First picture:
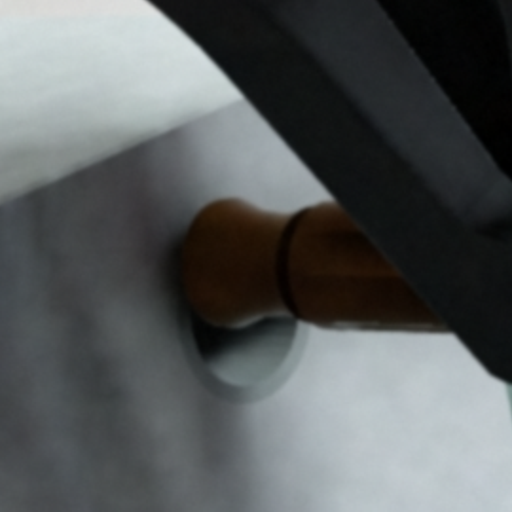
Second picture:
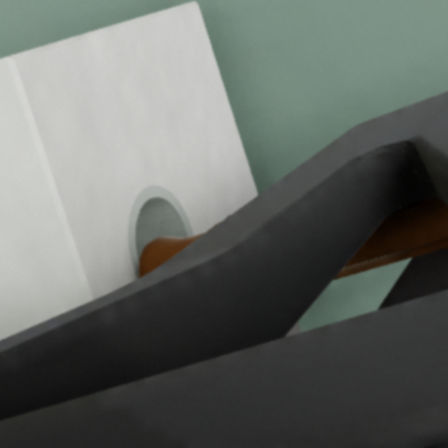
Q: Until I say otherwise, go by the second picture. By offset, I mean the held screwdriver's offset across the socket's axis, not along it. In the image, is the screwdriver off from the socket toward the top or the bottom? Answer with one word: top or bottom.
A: bottom
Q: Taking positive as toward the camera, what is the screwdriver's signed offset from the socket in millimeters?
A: +4 mm
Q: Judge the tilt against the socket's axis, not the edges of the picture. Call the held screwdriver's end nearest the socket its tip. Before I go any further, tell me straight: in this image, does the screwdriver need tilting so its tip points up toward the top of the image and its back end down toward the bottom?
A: Yes
